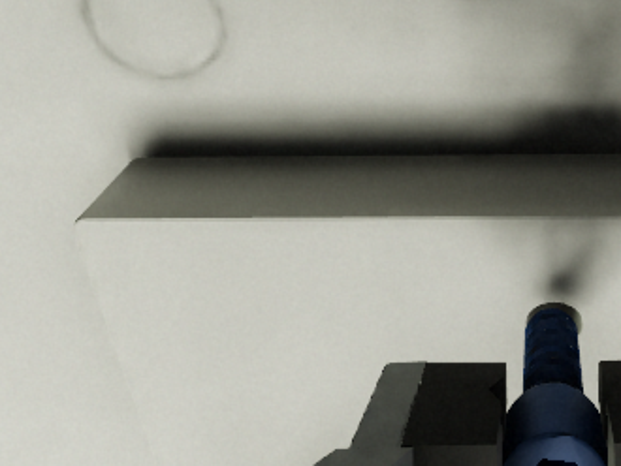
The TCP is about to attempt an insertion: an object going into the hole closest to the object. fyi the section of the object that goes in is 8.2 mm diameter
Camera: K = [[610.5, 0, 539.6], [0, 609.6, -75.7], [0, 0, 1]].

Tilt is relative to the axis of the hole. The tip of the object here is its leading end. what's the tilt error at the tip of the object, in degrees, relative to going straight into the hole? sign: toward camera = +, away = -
-23°
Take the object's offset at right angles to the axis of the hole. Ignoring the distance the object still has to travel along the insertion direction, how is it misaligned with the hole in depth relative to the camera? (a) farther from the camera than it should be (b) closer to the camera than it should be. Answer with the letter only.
b
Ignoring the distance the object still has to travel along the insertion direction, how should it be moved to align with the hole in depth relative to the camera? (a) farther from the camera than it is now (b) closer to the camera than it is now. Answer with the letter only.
a
